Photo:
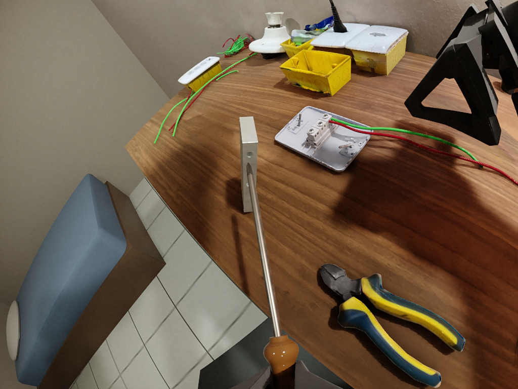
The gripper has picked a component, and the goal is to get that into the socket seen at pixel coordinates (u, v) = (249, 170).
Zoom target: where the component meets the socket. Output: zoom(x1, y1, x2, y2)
zoom(200, 100, 300, 200)
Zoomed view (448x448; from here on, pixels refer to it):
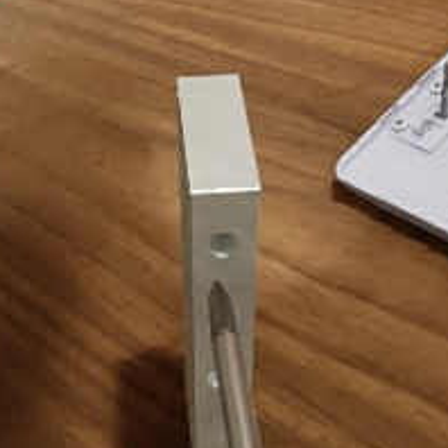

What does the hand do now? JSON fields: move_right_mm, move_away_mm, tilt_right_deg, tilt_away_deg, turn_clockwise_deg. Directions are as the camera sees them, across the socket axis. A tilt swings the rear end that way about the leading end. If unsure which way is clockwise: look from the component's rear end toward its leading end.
{"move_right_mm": 0.4, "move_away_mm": 19.6, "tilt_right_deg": -1, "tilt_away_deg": -8, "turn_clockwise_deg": 0}

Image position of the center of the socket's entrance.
(222, 315)

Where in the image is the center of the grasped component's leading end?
(216, 281)

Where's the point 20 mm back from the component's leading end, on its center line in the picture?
(229, 363)

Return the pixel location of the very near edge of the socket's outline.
(221, 304)

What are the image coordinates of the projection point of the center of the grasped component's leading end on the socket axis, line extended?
(226, 345)

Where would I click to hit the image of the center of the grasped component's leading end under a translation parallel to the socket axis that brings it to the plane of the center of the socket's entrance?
(212, 251)

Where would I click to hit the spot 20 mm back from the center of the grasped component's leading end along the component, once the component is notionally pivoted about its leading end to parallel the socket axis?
(226, 355)
